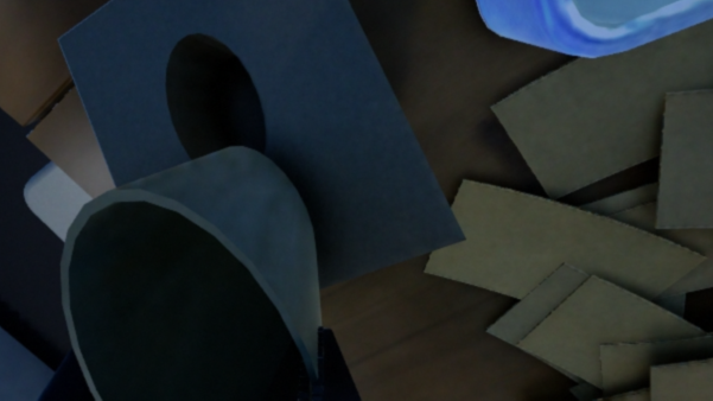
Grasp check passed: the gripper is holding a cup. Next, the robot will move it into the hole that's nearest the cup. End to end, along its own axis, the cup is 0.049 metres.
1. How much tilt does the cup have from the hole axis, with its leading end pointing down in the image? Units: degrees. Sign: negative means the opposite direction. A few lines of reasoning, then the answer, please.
Leading end at [261, 217]
30 mm back along its center line: [230, 286]
If it were straight, that would be at [197, 256]
The difference has a component of 34.1 px down in the image
At about 6.41 px/mm, that's 34.1 / 6.41 = 5.3 mm
Its tail end leans asin(5.3 / 30) = 10° that way, so its leading end points up in the image
So: -10

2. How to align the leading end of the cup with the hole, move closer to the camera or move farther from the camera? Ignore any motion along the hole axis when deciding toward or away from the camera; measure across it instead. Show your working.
Leading end at [261, 217], hole at [213, 109]
Gap along the axis ≈ 6.8 mm
Pushed straight in, it lands at [271, 212]
Its miss has a component of 40.0 px closer to the camera
Scale that way ≈ 3.66 px/mm
Offset = 40.0 / 3.66 = 10.9 mm
So: farther

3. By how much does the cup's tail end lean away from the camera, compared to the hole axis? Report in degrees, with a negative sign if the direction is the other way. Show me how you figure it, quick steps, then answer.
Leading end at [261, 217]
30 mm back along its center line: [230, 286]
If it were straight, that would be at [197, 256]
The difference has a component of 25.1 px closer to the camera
At about 5.65 px/mm, that's 25.1 / 5.65 = 4.4 mm
Its tail end leans asin(4.4 / 30) = 8° that way, so its leading end points farther from the camera
So: -8
